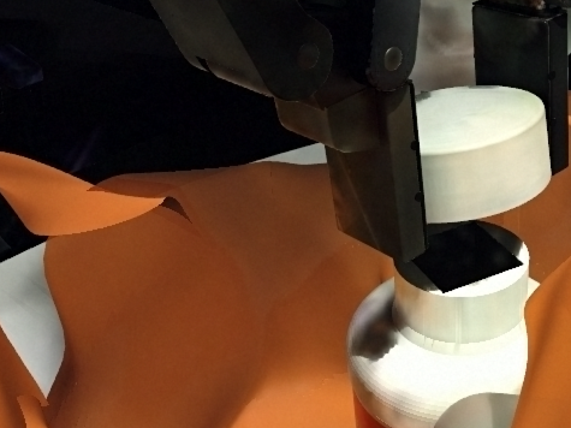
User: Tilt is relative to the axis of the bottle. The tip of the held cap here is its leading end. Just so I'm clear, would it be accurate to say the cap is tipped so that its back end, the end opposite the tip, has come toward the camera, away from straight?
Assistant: No

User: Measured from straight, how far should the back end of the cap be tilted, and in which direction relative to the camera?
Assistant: 7°, toward the camera

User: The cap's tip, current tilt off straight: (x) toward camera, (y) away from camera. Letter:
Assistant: x

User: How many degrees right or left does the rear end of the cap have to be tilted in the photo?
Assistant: 7° right.
